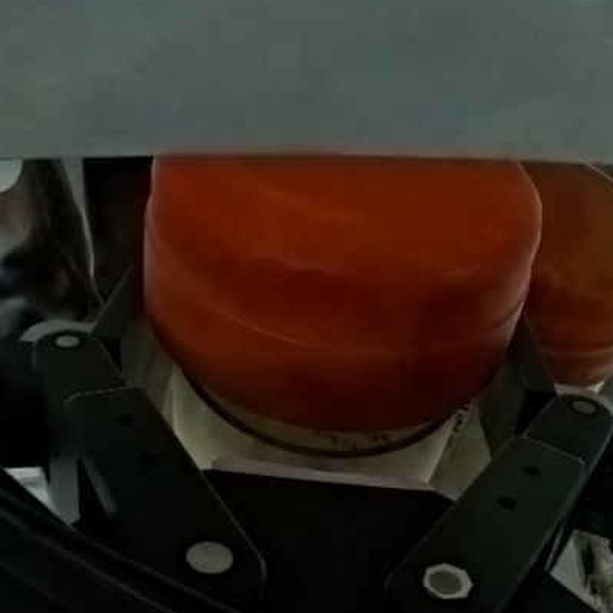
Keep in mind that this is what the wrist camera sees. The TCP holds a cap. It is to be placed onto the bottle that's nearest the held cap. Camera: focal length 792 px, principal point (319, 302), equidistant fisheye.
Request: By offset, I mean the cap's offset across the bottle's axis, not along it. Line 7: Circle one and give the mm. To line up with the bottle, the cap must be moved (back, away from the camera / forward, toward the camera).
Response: Back, away from the camera, 6.8 mm
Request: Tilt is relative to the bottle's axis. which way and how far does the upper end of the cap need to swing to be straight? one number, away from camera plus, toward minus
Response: -7°
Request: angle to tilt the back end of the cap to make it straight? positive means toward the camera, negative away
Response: +7°
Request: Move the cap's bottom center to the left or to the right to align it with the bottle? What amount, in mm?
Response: right, 0.5 mm
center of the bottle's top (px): (324, 329)
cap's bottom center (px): (327, 297)
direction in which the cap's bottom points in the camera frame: [-0.14, 0.79, 0.60]
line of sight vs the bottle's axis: 45°
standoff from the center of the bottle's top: 16.3 mm
